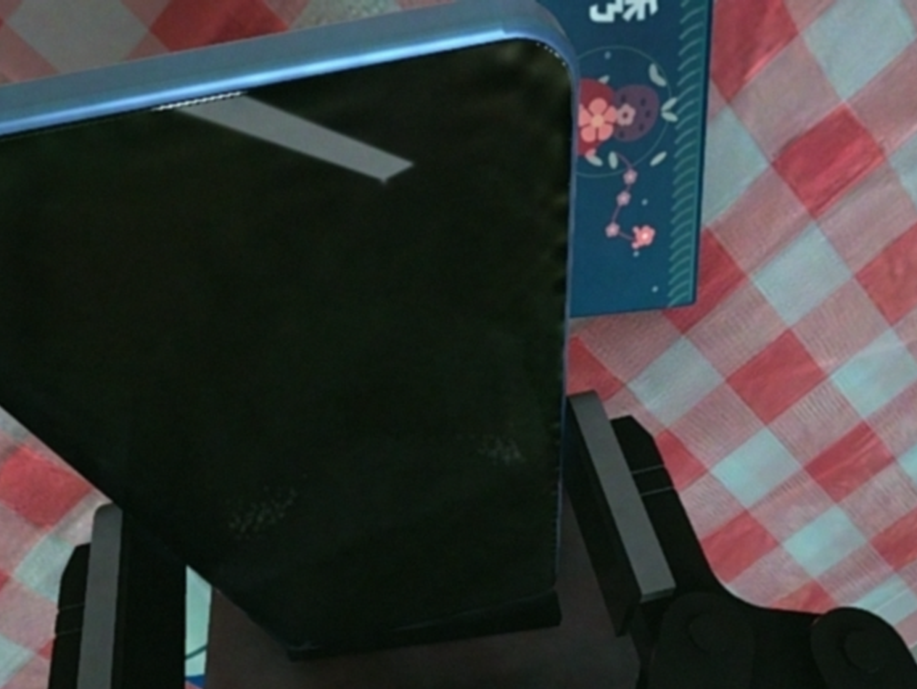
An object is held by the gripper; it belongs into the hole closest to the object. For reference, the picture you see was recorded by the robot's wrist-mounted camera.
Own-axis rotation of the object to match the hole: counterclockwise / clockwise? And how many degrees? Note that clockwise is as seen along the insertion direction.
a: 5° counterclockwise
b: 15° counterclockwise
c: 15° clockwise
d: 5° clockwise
d
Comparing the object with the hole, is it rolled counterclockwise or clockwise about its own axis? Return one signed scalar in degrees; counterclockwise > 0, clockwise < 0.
5
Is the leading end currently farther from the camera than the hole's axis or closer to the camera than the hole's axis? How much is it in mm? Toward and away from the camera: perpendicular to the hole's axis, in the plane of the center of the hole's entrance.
Farther, 0.3 mm
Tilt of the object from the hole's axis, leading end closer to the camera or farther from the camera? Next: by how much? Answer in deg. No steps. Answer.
Farther, 1°
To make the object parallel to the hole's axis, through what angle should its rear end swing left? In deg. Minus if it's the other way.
-4
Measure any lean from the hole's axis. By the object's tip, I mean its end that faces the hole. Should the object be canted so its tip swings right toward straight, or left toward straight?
Left
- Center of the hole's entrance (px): (423,623)
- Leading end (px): (422,609)
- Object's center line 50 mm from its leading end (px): (390,542)
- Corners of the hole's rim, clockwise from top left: (286,622), (555,586), (563,625), (285,663)
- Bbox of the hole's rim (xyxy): [285, 586, 563, 663]
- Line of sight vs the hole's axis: 18°
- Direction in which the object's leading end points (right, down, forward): [0.12, 0.56, 0.82]
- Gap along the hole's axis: 11.2 mm
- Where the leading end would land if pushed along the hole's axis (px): (425,622)
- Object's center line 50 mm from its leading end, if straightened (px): (405,534)
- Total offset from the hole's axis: 0.8 mm
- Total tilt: 4°
